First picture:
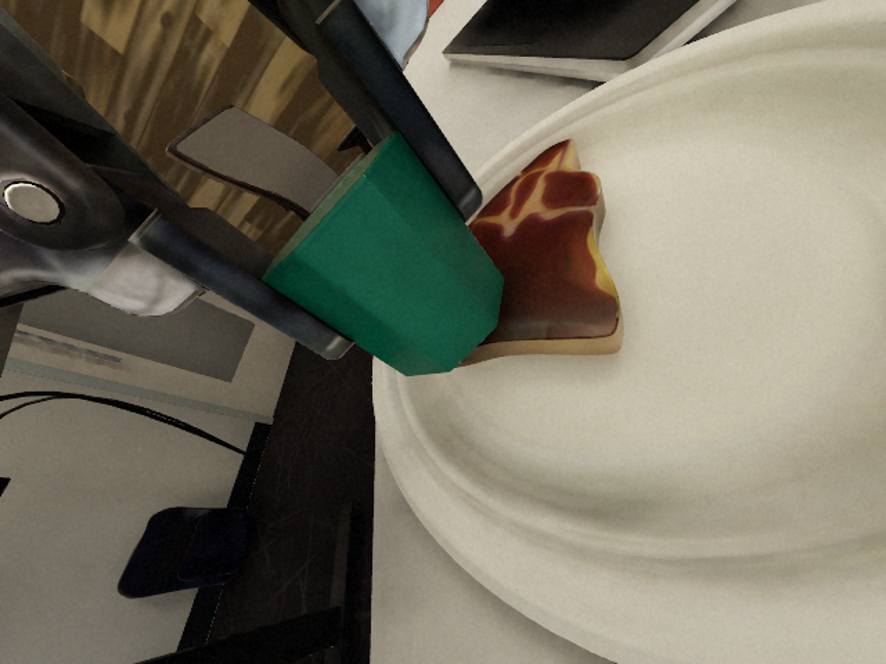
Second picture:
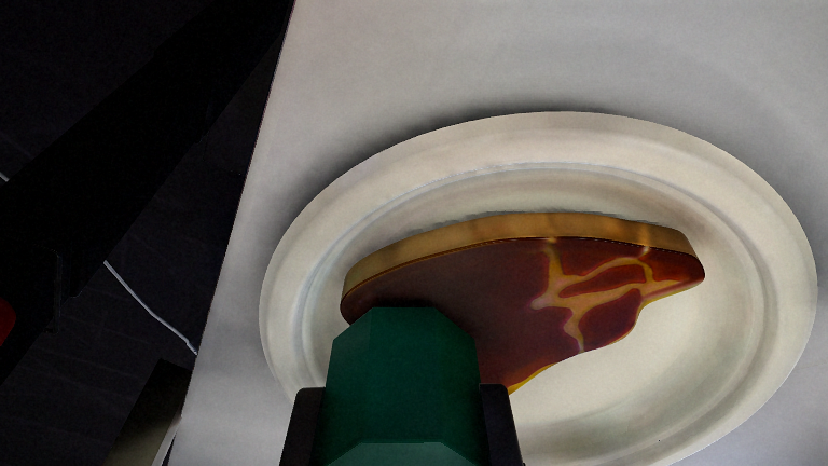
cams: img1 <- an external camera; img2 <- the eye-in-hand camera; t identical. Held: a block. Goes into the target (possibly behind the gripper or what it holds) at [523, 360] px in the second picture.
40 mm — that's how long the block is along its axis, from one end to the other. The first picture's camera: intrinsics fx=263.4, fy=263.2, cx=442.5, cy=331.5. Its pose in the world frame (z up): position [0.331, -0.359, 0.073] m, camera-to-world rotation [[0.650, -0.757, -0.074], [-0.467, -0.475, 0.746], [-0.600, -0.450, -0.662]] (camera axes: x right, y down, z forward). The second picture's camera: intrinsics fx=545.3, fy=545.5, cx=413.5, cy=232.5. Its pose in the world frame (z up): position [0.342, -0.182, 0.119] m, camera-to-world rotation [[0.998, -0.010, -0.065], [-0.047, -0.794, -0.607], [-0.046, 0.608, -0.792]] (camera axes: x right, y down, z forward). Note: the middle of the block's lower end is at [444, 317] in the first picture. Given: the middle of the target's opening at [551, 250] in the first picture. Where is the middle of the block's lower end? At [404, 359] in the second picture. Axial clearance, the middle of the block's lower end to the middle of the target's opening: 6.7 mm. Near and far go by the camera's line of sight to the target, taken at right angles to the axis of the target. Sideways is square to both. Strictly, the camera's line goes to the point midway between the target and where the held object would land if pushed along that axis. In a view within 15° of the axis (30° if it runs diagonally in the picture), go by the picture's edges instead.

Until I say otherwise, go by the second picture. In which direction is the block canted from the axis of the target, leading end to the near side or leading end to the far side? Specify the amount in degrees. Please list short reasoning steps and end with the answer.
Leading end at [404, 359]
30 mm back along its center line: [403, 456]
If it were straight, that would be at [396, 464]
The difference has a component of 7.1 px to the near side
At about 2.43 px/mm, that's 7.1 / 2.43 = 2.9 mm
Its back end leans asin(2.9 / 30) = 6° that way, so its leading end points to the far side
=> Far side, 6°
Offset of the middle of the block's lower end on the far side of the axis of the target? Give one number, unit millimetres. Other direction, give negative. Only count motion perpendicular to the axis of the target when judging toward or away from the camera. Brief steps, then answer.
The second picture: leading end at [404, 359], target at [523, 360]
The first picture: leading end at [444, 317], target at [551, 250]
Let g be the gap along the axis, d the offset away from the second picture's camera, and s the offset to the right in the second picture
s ≈ -33.2 mm
In the second picture it looks -3.4 mm out along the axis: 0.78 g + 0.62 d + 0.08 s = -3.4
In the first picture it looks -2.2 mm out along the axis: 0.73 g - 0.57 d + 0.38 s = -2.2
Solving: g = 6.7 mm, d = -9.7 mm
=> -9.7
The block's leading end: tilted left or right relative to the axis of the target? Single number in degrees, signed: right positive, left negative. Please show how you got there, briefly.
Leading end at [404, 359]
30 mm back along its center line: [403, 456]
If it were straight, that would be at [396, 464]
The difference has a component of 8.2 px right
At about 4.39 px/mm, that's 8.2 / 4.39 = 1.9 mm
Its back end leans asin(1.9 / 30) = 4° that way, so its leading end points left
=> -4
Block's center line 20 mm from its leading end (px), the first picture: [396, 271]
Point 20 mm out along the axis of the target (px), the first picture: [523, 192]
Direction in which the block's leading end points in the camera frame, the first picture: [0.60, 0.54, 0.59]
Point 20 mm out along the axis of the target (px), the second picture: [532, 422]
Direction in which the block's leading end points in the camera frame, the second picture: [-0.01, -0.53, 0.85]
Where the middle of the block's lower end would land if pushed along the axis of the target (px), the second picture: [405, 340]
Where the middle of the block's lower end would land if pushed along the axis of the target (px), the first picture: [457, 328]
